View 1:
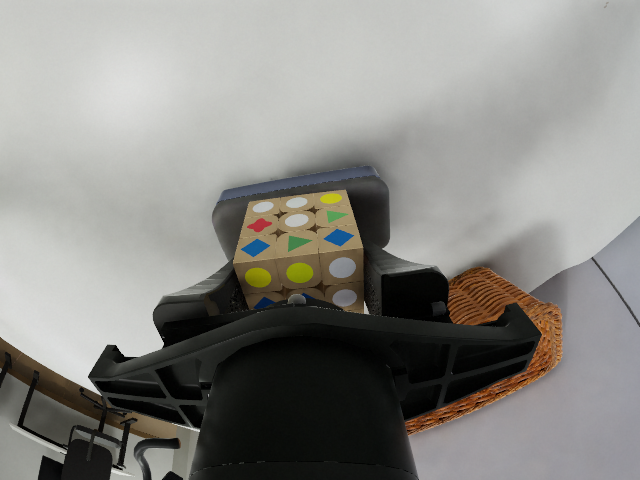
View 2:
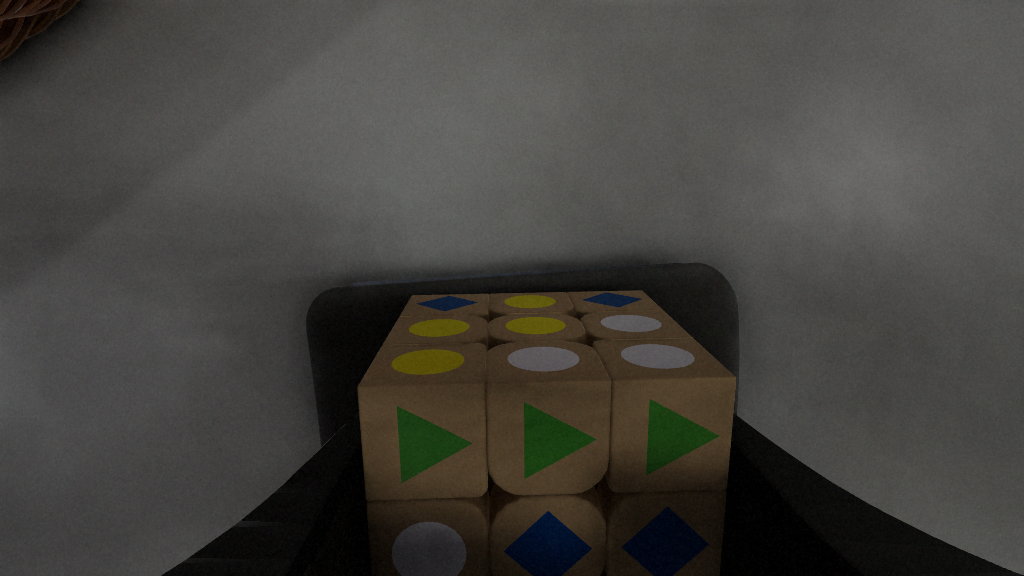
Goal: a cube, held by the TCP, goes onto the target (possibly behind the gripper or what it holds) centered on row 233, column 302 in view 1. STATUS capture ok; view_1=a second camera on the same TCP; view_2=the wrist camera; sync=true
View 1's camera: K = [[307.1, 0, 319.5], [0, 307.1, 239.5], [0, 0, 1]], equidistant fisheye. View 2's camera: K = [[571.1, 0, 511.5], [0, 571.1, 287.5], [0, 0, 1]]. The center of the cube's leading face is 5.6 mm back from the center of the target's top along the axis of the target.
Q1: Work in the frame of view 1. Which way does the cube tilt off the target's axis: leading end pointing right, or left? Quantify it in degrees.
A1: 1.0° right
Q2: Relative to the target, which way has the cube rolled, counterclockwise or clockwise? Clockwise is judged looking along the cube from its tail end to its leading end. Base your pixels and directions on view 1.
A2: Clockwise
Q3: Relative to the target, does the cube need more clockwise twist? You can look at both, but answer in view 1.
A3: No.
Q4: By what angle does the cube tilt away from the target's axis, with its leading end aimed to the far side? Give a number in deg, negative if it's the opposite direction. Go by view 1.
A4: 4.8
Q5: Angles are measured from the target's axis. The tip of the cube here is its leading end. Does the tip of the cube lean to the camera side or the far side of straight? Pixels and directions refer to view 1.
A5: It leans to the far side, by 4.8°.
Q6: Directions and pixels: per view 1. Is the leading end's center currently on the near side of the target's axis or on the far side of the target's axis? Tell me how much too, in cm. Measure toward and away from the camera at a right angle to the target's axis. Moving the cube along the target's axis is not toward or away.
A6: 0.25 cm to the near side
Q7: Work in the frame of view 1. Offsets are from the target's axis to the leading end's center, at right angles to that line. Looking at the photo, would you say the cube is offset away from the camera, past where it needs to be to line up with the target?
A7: No
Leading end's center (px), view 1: [303, 235]
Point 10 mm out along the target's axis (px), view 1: [303, 243]
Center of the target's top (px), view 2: [528, 383]
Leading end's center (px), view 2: [528, 400]
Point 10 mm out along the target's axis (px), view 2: [531, 396]
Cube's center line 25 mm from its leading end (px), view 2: [535, 450]
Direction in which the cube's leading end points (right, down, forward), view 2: [-0.03, -0.23, 0.97]
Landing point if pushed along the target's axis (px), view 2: [527, 392]
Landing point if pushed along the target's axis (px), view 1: [303, 230]
